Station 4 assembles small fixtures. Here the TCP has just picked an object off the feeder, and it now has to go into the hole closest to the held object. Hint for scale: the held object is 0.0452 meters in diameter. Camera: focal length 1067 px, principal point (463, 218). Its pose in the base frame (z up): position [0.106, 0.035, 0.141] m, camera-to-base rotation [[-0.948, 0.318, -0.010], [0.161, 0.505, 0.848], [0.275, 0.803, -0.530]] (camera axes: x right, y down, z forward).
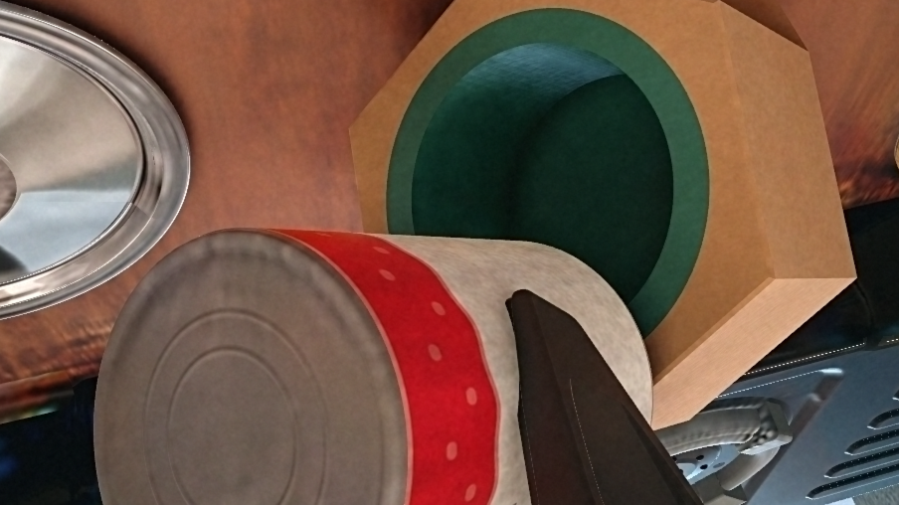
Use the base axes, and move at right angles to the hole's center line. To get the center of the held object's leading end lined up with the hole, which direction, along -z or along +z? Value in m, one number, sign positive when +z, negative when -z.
-0.0260
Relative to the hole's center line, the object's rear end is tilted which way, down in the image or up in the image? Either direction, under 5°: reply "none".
none
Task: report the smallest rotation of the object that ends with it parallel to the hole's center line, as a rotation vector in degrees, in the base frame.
[0, 0, 1]
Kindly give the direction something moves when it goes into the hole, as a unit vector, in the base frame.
[-0.53, 0.81, -0.25]
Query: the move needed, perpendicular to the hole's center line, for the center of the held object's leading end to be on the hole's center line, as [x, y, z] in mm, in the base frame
[-8.6, -13.5, -26.0]
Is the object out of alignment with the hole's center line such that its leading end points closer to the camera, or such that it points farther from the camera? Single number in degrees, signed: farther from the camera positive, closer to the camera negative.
1
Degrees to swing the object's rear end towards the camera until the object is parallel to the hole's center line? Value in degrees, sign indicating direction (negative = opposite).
-1
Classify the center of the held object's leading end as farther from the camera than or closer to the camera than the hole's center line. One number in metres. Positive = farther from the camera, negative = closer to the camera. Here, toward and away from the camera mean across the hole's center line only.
-0.0006
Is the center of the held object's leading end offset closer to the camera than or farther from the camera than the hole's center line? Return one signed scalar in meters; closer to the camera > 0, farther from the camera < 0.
0.0006
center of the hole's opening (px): (532, 193)
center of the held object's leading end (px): (519, 387)
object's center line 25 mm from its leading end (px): (425, 404)
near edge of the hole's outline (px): (673, 181)
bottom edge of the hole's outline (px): (536, 345)
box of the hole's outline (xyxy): [411, 42, 672, 343]
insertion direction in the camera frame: [0.56, 0.04, 0.83]
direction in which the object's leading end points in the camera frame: [0.55, 0.04, 0.83]
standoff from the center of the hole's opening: 0.0063 m
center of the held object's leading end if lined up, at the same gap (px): (511, 190)
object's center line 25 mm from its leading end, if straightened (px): (423, 404)
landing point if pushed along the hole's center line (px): (540, 384)
